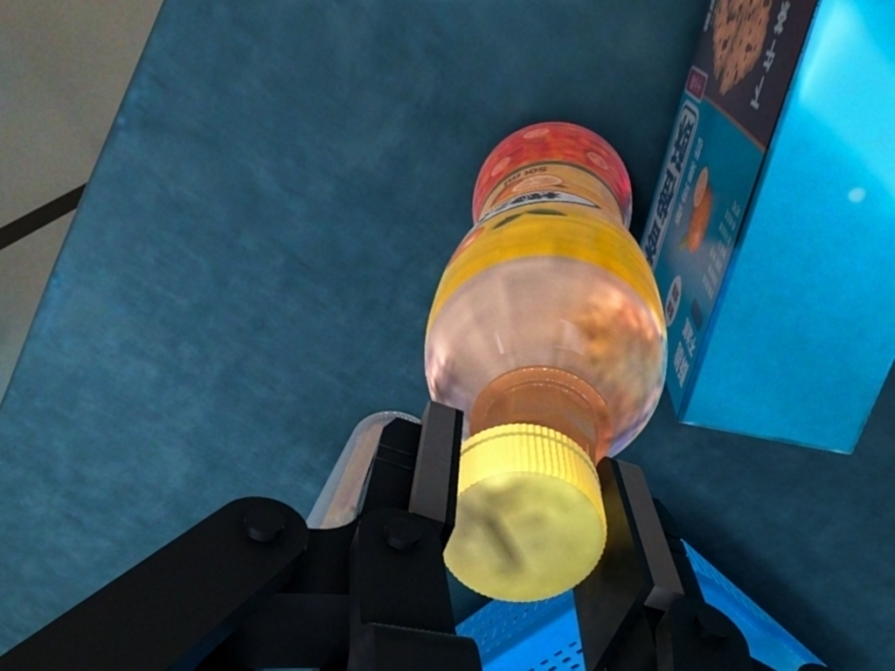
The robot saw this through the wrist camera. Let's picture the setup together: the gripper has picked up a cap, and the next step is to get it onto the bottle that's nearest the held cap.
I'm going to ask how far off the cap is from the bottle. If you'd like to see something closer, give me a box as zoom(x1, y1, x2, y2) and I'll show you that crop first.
zoom(430, 340, 730, 640)
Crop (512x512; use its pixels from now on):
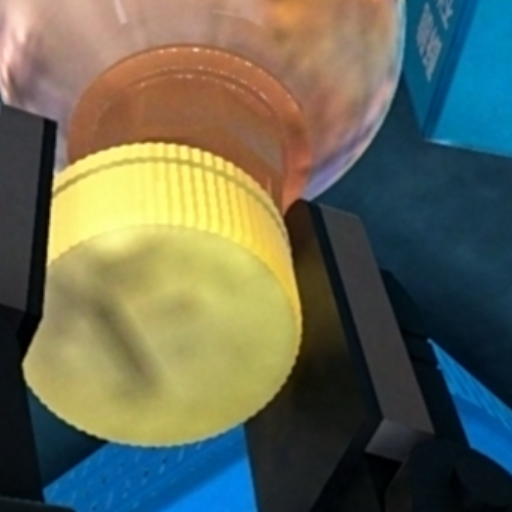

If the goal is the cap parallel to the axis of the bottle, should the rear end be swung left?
yes

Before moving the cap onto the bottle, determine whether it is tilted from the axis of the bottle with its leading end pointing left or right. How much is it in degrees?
left, 4.9°

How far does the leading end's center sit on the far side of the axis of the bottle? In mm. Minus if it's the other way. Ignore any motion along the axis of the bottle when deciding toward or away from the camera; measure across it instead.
-3.6

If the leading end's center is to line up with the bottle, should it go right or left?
right

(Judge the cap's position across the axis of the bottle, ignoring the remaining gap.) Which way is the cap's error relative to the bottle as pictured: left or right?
Left
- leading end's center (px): (150, 259)
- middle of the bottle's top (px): (185, 209)
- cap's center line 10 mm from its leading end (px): (155, 317)
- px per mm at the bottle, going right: 8.3
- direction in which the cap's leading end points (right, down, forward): [0.03, -0.41, 0.91]
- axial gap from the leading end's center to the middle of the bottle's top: 15.1 mm
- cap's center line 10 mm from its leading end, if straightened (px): (147, 318)
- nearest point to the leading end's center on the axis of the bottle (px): (183, 287)
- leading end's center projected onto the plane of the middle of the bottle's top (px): (155, 182)
